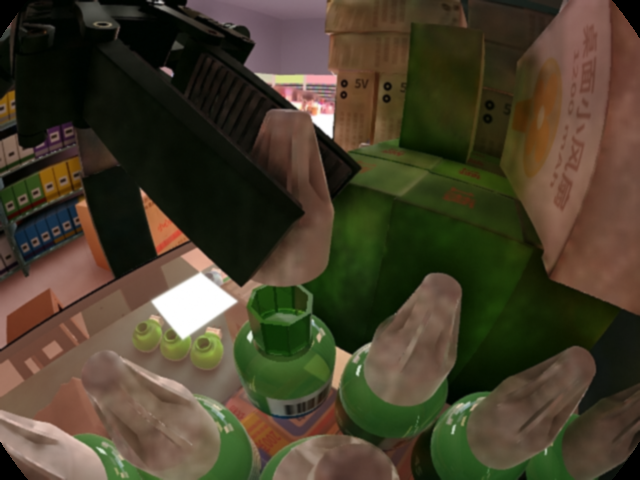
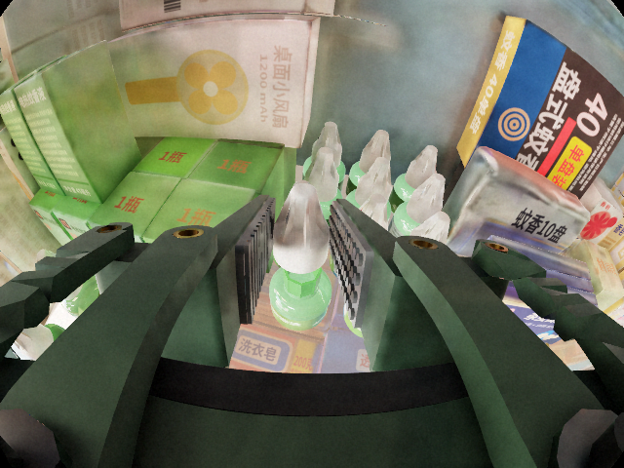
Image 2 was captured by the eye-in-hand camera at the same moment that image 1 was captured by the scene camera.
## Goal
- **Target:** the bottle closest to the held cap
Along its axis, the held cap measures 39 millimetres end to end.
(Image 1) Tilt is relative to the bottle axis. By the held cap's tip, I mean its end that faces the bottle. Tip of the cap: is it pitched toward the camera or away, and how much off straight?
Away, 2°
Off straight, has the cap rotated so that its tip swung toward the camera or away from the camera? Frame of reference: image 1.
Away from the camera
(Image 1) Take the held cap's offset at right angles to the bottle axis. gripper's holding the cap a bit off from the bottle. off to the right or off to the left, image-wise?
to the right
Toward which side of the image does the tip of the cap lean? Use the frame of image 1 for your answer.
Left
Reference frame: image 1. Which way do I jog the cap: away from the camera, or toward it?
toward
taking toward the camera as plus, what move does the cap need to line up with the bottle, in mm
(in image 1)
+1.6 mm
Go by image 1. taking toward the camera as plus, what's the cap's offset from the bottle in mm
-1.6 mm
